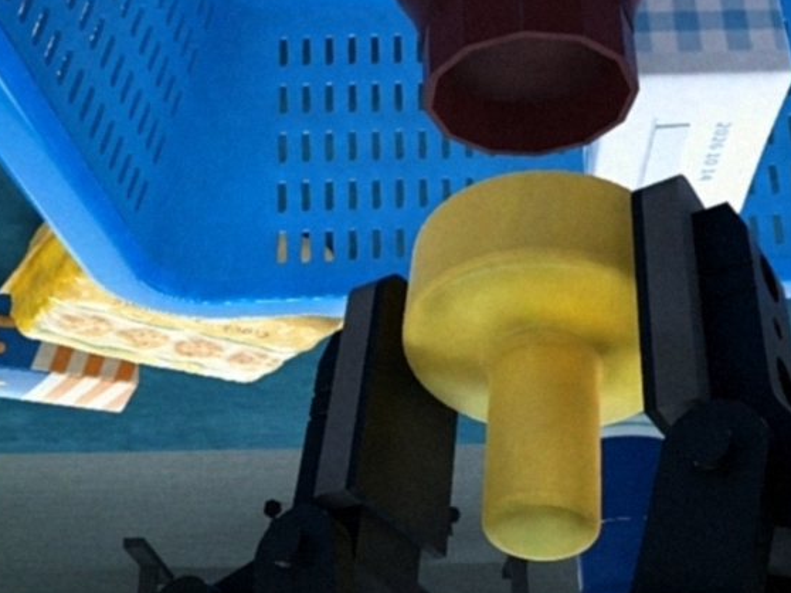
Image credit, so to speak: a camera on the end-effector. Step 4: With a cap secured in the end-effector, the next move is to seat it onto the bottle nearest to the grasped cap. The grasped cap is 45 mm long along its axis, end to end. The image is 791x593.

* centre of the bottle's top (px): (530, 99)
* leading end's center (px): (547, 267)
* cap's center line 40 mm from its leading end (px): (541, 502)
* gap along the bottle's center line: 29.6 mm
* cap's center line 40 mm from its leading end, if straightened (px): (564, 535)
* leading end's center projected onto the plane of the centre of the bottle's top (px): (536, 103)

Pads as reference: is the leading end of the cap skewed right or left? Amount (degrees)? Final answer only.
left, 1 degree

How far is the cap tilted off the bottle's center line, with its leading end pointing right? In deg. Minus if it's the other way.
4

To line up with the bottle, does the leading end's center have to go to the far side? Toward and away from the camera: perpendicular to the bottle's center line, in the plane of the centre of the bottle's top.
no

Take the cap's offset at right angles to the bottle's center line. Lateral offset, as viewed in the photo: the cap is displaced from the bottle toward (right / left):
Right

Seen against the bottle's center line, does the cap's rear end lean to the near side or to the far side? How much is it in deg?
near side, 16 degrees

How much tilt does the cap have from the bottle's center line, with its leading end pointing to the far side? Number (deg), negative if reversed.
16
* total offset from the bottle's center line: 1.7 mm
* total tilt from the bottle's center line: 16 degrees
